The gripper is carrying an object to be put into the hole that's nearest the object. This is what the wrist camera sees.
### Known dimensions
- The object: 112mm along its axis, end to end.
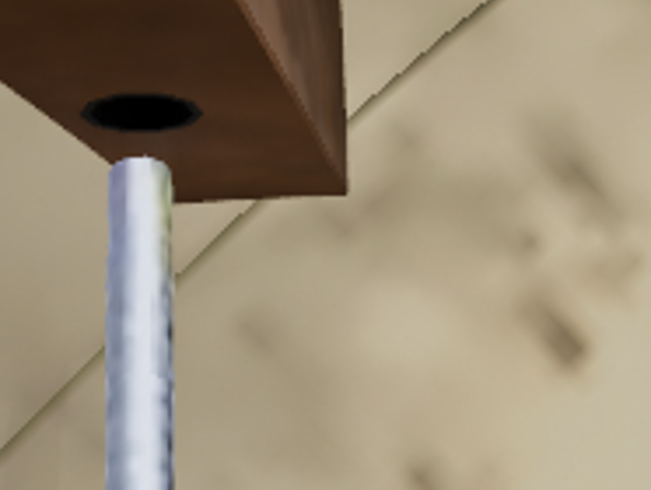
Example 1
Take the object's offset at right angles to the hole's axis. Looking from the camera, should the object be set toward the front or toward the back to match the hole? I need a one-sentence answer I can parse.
It should be set toward the front.
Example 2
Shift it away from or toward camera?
Toward
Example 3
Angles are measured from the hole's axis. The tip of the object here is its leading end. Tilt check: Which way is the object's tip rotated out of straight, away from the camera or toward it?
The tip is rotated 11° away from the camera.
